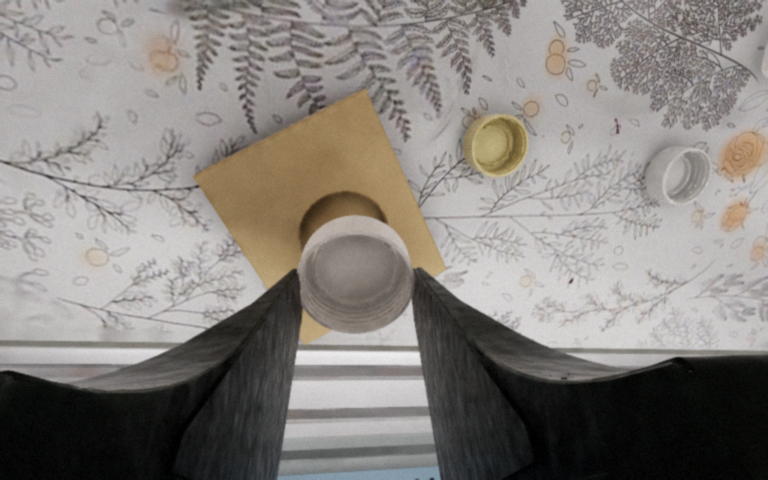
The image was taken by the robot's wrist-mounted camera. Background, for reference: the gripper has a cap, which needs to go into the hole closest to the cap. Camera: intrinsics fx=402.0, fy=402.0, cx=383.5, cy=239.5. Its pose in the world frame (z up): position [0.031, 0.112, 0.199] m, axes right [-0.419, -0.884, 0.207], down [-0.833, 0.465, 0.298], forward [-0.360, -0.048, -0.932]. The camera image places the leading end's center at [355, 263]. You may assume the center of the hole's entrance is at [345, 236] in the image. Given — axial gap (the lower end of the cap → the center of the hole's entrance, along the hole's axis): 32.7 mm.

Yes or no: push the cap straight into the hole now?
No. Tilt the cap's rear end 9.7 degrees right and 3.7 degrees towards the camera, pivoting on its leading end. Move the cap 0.6 mm towards the camera. Then guide it straight in.

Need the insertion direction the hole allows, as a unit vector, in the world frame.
[0.00, 0.00, -1.00]

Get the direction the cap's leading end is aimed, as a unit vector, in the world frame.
[0.04, -0.17, -0.98]

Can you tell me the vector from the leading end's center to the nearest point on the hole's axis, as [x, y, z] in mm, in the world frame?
[0.6, -0.1, 0.0]

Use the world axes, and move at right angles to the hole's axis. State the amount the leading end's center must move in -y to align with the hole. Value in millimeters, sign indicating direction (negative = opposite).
0.1

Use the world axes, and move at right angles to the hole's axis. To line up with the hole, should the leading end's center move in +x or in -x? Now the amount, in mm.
0.6 mm +x
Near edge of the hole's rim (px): [328, 194]
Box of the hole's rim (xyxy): [298, 191, 389, 278]
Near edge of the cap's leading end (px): [336, 217]
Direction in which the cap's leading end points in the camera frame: [-0.07, -0.41, 0.91]
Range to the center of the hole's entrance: 18.2 cm
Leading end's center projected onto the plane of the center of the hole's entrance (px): [345, 237]
